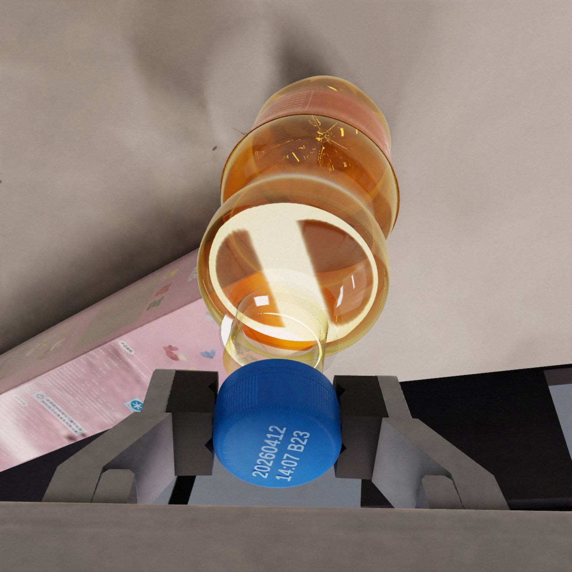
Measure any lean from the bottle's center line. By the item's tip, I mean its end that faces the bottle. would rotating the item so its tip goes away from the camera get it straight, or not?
no

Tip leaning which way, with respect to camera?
Away from the camera.

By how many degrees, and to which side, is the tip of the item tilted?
8° to the left

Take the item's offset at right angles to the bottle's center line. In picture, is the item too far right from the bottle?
Yes
